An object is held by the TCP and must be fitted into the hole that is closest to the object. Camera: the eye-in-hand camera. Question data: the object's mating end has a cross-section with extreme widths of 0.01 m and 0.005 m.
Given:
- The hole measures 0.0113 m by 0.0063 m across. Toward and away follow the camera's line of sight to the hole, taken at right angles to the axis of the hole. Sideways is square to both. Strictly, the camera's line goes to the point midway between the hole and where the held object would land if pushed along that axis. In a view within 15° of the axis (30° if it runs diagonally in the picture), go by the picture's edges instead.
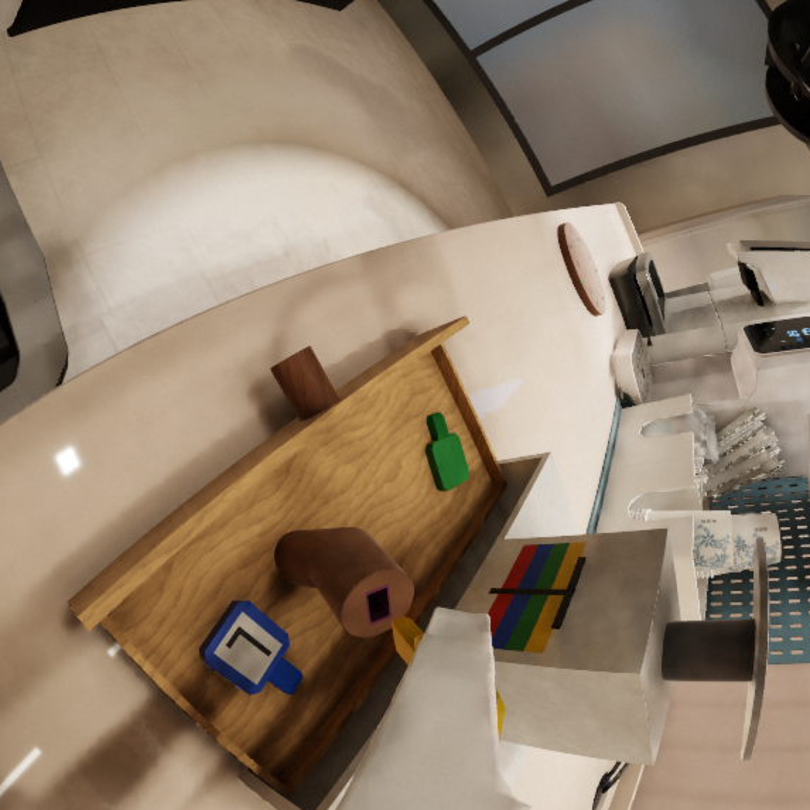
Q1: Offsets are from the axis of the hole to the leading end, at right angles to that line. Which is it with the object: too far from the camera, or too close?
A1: Too close to the camera, 6.7 mm.
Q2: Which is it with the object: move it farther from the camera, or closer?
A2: Move it farther from the camera, 6.7 mm.
